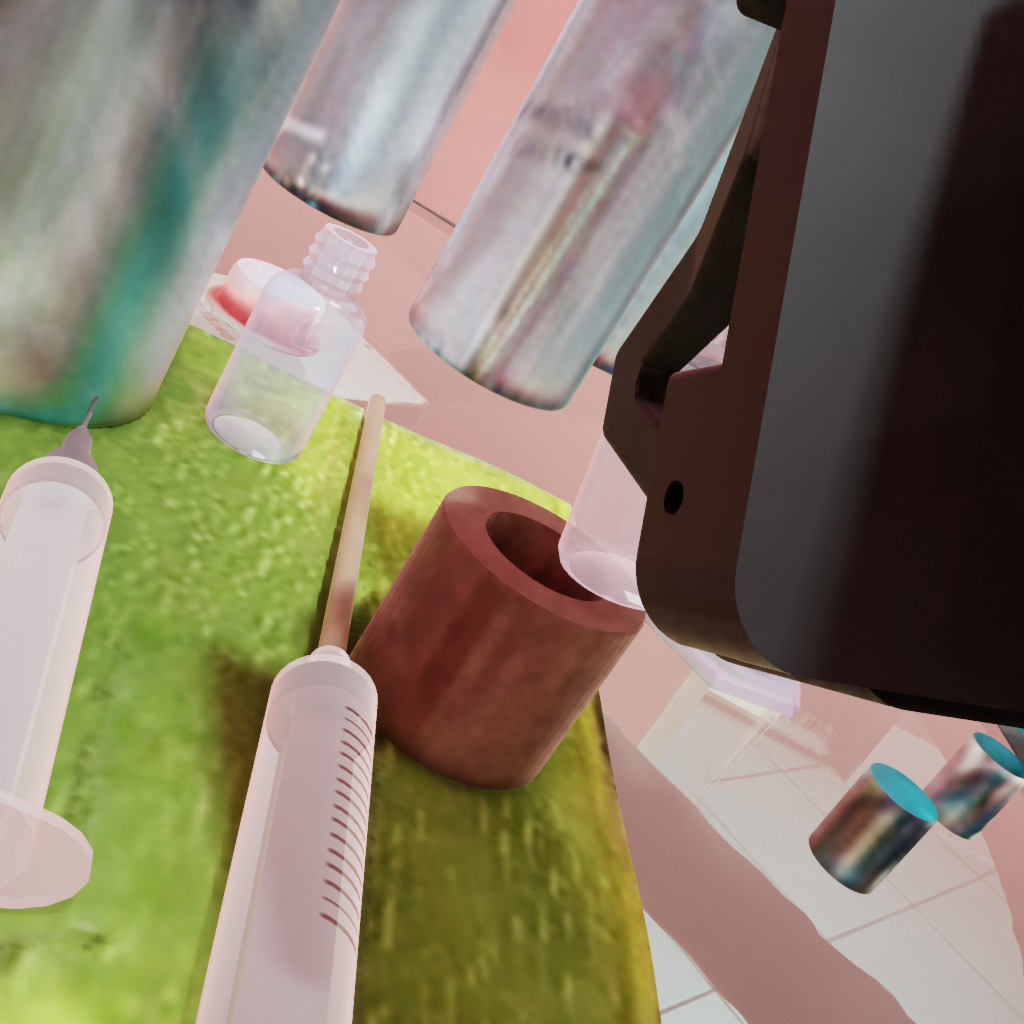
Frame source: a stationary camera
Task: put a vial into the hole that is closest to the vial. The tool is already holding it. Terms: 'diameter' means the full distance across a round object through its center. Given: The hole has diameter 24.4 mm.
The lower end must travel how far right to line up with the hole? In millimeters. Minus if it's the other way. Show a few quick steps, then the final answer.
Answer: Lower end at (618, 578), hole at (547, 555)
Gap along the axis ≈ 3.5 mm
Pushed straight in, it lands at (607, 594)
Its miss has a component of 71.5 px right
Scale that way ≈ 5.84 px/mm
Offset = 71.5 / 5.84 = 12.2 mm
Answer: -12.2

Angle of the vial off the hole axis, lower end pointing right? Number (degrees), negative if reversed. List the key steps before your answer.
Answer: Lower end at (618, 578)
30 mm back along its center line: (685, 420)
If it were straight, that would be at (717, 435)
The difference has a component of 34.7 px left
At about 6.25 px/mm, that's 34.7 / 6.25 = 5.6 mm
Its back end leans asin(5.6 / 30) = 11° that way, so its lower end points right
Answer: 11
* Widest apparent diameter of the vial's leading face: 133 px
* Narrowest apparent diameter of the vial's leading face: 53 px
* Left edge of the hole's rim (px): (488, 515)
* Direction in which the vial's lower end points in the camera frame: [-0.32, 0.87, 0.38]
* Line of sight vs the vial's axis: 66 deg
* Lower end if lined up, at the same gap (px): (557, 539)
